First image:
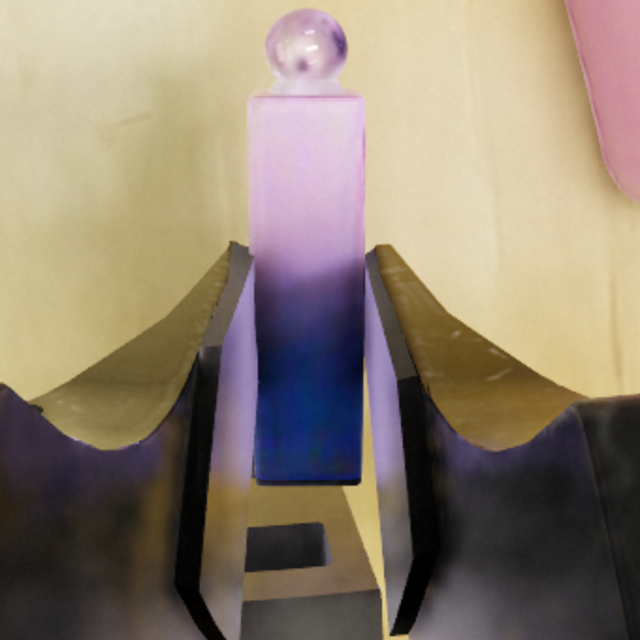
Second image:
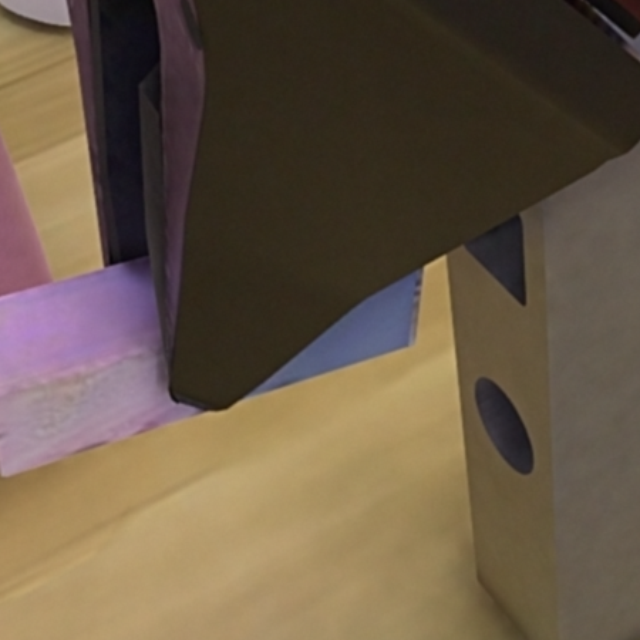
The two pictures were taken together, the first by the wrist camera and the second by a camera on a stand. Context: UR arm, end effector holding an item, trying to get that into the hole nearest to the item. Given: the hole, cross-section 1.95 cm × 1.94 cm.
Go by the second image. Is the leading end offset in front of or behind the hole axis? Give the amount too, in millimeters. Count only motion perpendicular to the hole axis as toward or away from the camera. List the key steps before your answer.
The second image: leading end at (394, 269), hole at (490, 231)
The first image: leading end at (308, 463), hole at (274, 546)
Let g be the gap along the axis, d the offset away from the second image's camera, and s the offset downward in the second image
s ≈ -0.9 mm
In the second image it looks 16.6 mm out along the axis: 0.92 g + 0.38 d = 16.6
In the first image it looks 7.4 mm across the axis (right is positive): 0.7 d - 0.72 s = 7.4
Solving: g = 14.1 mm, d = 9.6 mm
=> behind, 9.6 mm

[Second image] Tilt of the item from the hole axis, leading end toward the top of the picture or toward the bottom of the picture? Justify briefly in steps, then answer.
Leading end at (394, 269)
50 mm back along its center line: (95, 358)
If it were straight, that would be at (108, 401)
The difference has a component of 43.7 px toward the top of the picture
At about 6.73 px/mm, that's 43.7 / 6.73 = 6.5 mm
Its rear end leans asin(6.5 / 50) = 7° that way, so its leading end points toward the bottom of the picture
=> down

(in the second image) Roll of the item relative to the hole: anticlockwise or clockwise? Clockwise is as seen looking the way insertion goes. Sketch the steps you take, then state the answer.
Across its leading end, its midline runs from (368, 234) to (421, 306)
Matched to the hole, that would run from (367, 238) to (421, 302)
So it's rolled about 5° clockwise
=> clockwise

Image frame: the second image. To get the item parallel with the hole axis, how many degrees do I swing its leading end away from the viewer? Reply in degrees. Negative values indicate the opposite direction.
-4
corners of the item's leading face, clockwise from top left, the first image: (260, 441), (356, 440), (361, 487), (255, 487)
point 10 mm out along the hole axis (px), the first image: (270, 498)
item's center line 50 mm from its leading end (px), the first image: (307, 200)
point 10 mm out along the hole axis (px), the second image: (436, 256)
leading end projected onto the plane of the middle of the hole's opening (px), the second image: (467, 235)
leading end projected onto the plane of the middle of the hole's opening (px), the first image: (312, 529)
